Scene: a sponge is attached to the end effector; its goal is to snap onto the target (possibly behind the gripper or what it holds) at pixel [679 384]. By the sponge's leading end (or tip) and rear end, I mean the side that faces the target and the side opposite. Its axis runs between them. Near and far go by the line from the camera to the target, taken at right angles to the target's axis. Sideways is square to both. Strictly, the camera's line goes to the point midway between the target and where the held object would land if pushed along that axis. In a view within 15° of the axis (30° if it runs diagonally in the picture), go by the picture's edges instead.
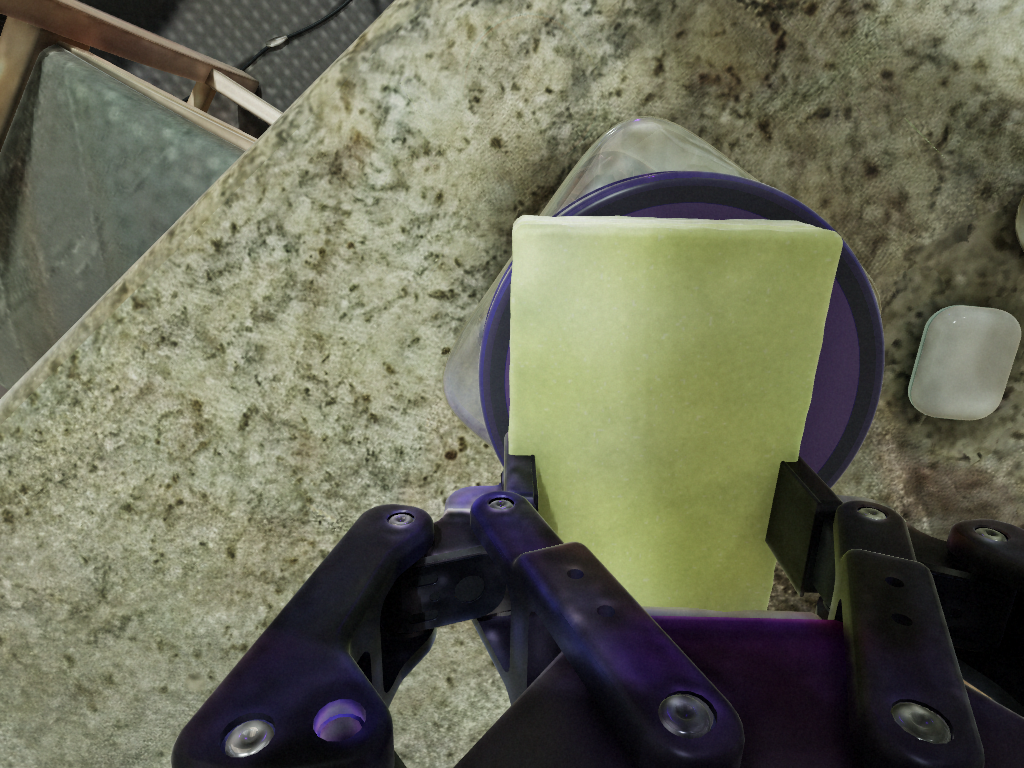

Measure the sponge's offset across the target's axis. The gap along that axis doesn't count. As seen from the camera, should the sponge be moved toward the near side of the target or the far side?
near

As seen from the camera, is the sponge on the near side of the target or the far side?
far

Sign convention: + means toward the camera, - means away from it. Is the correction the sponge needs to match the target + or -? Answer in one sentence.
The correction is +.

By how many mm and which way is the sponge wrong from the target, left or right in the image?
17 mm left

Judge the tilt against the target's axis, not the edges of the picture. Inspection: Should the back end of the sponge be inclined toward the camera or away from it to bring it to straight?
The back end should be inclined 6° toward the camera.
